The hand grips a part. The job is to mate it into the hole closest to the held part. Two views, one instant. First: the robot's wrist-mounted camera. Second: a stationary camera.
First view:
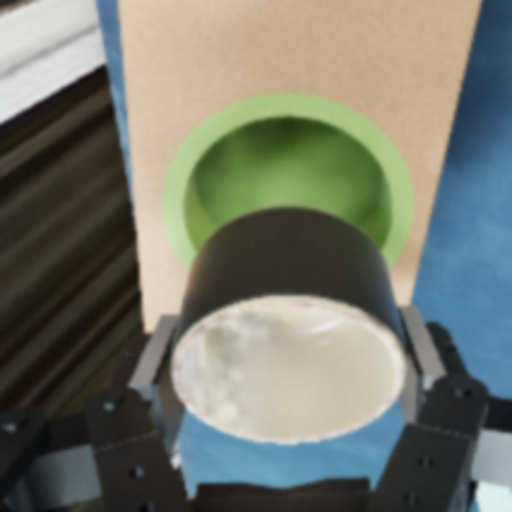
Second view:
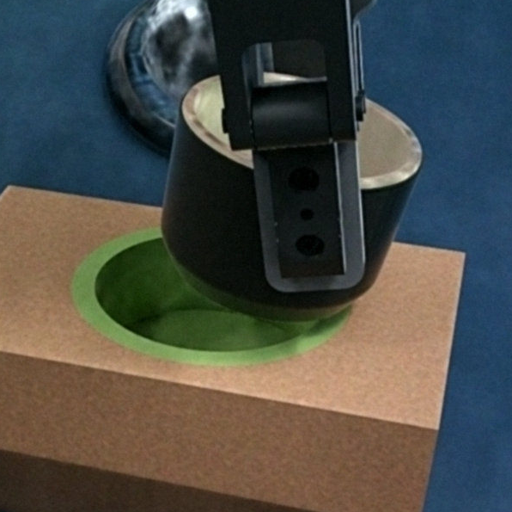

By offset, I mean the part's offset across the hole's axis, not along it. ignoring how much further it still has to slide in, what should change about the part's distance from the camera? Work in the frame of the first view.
make it closer
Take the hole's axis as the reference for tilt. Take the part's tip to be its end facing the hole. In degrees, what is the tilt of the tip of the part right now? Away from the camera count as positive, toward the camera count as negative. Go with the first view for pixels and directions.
-9°
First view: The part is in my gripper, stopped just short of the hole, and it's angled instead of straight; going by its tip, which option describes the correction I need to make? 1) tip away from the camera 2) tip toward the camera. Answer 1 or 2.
1
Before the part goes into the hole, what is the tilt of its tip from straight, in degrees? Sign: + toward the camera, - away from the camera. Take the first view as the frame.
+9°
